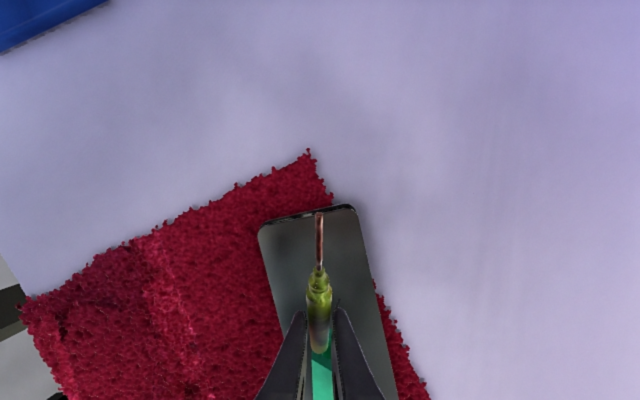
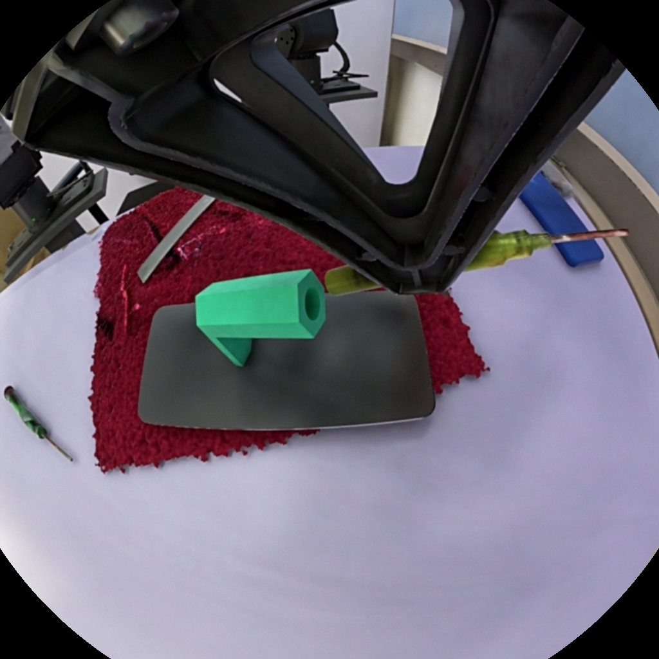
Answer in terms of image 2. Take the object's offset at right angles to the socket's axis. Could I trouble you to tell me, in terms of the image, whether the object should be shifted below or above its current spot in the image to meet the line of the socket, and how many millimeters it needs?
Below, 5.6 mm

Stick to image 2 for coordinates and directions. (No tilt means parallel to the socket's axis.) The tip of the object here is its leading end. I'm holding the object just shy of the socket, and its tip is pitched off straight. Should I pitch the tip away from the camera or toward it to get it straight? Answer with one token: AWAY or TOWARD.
TOWARD

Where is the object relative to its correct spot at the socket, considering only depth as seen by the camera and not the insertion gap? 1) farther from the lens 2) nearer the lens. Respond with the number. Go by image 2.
1

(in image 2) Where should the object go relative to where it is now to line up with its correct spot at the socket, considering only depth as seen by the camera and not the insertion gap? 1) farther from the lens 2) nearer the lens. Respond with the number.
2

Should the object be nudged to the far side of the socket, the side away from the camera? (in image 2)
No

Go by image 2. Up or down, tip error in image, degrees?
Down 7°

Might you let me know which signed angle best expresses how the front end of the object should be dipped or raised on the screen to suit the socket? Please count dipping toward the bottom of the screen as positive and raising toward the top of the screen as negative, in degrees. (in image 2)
-7°
